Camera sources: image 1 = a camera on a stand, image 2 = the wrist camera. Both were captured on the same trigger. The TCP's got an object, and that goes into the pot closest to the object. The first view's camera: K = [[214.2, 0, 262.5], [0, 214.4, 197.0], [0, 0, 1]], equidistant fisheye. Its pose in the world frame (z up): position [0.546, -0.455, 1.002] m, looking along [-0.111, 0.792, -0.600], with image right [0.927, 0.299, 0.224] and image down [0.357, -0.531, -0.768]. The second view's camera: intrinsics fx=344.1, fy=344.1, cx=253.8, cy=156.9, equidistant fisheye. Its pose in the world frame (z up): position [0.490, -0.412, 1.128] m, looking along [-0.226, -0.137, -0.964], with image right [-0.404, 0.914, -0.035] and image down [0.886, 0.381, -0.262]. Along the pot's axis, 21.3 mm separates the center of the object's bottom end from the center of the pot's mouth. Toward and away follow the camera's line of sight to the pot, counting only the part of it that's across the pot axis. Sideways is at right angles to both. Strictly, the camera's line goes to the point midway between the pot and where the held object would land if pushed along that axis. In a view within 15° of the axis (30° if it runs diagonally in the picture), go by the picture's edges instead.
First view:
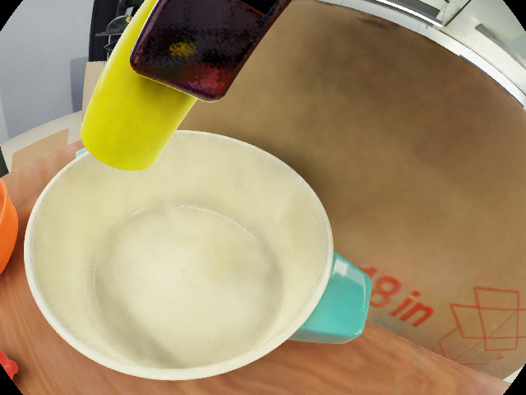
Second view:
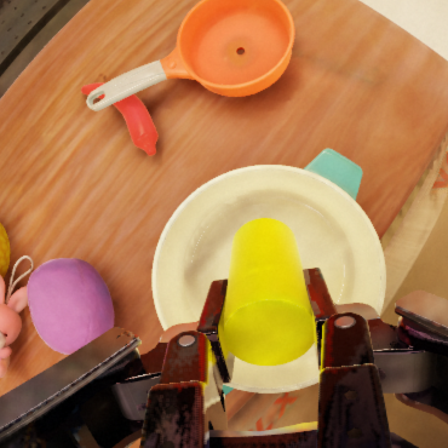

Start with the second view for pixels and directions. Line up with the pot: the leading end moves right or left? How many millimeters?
right, 2.4 mm
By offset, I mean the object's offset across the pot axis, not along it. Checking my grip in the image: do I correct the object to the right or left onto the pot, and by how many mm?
Right, 2.4 mm
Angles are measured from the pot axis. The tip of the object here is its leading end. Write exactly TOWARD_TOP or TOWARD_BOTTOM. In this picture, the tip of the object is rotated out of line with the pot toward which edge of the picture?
TOWARD_TOP
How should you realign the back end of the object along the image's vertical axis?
Tilt it up
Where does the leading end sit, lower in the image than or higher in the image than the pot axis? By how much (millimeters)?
higher, 18.4 mm
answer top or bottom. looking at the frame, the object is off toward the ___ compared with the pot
top
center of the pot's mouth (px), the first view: (174, 192)
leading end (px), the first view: (120, 139)
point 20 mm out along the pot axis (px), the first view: (173, 144)
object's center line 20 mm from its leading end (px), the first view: (147, 87)
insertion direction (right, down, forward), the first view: [-0.22, 0.77, 0.60]
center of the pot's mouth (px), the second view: (269, 282)
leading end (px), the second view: (264, 247)
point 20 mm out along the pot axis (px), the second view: (269, 286)
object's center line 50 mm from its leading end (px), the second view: (268, 319)
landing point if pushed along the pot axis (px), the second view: (264, 247)
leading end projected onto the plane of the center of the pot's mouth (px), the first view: (128, 191)
